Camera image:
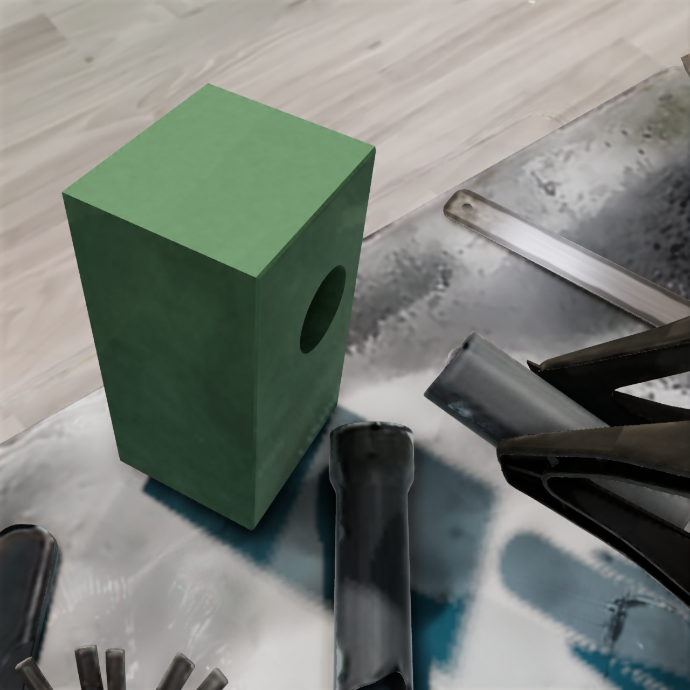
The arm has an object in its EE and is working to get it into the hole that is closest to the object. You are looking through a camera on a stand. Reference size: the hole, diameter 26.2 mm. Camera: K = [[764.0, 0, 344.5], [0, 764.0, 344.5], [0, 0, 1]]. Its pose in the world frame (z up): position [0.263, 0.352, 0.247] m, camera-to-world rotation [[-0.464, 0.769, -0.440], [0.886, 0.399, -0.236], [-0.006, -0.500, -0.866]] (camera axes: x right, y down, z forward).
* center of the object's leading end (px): [446, 361]
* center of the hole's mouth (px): [323, 309]
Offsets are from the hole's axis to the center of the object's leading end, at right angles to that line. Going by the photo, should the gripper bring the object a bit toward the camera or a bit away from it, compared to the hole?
A bit toward the camera, 3.1 mm.
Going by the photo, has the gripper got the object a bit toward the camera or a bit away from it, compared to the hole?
A bit away from the camera, 3.1 mm.
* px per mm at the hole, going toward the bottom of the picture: 3.7
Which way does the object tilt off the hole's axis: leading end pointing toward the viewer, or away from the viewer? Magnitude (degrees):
toward, 7°
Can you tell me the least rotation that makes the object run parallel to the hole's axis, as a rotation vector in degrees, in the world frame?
[11, 0, 7]
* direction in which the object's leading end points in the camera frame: [-0.81, -0.58, 0.11]
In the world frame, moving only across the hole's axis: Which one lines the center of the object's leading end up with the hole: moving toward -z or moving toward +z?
+z
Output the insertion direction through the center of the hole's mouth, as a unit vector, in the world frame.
[0.00, -1.00, 0.00]
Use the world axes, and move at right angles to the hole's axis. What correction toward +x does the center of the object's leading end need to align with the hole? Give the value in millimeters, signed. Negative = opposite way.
2.0
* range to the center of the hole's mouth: 20.9 cm
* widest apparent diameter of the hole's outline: 96 px
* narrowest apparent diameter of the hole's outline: 27 px
